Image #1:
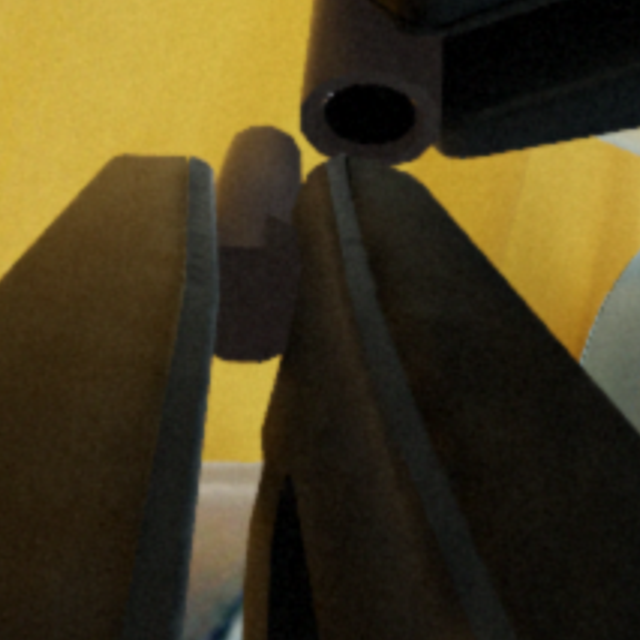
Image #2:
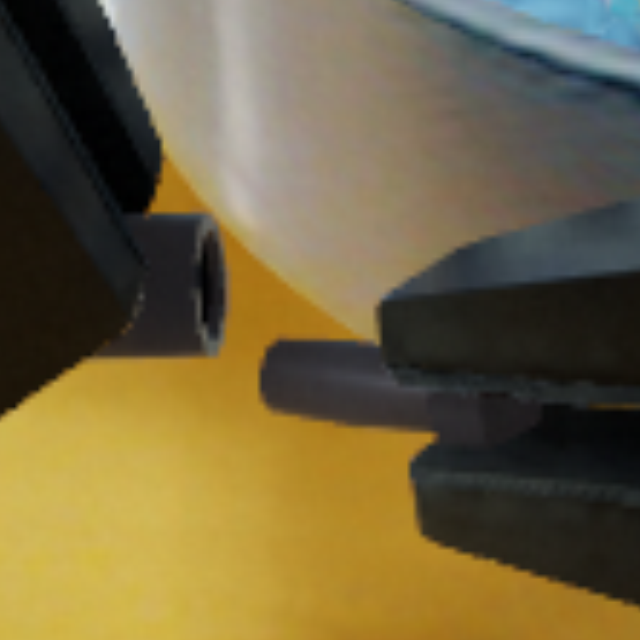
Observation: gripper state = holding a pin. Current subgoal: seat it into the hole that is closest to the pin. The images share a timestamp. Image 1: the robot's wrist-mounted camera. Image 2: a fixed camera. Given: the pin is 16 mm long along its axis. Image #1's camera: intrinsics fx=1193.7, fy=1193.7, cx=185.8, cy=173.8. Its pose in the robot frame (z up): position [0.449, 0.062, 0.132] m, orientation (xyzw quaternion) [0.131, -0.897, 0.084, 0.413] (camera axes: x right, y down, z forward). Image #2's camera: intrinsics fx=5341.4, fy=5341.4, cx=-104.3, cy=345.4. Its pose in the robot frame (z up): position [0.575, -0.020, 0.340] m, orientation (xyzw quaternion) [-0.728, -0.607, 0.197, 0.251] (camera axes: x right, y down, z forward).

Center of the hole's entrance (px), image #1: [368, 122]
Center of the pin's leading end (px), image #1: [263, 160]
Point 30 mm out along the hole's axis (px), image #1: [330, 619]
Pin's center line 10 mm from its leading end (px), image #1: [251, 243]
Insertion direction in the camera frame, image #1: [0.15, -0.75, 0.64]
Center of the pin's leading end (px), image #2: [281, 376]
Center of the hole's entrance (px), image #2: [211, 285]
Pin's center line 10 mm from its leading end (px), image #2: [423, 391]
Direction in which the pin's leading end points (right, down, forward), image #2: [-0.77, -0.08, 0.63]
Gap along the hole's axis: 3.5 mm
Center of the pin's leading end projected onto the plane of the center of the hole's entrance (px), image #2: [223, 377]
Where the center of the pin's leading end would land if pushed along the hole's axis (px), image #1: [270, 117]

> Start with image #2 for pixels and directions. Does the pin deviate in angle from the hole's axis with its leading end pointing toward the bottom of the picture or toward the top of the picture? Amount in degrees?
6.0° up

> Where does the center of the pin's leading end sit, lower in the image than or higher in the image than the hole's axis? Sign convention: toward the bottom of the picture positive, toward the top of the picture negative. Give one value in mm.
5.4

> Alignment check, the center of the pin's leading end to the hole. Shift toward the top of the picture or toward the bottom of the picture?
Up

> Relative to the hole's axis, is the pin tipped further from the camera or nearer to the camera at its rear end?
Nearer

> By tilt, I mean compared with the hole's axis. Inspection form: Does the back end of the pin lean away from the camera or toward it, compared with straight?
The back end leans 22.6° toward the camera.

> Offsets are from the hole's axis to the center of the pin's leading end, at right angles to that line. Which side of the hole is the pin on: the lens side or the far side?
the far side

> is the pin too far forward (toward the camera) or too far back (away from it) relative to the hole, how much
too far back, 2.4 mm
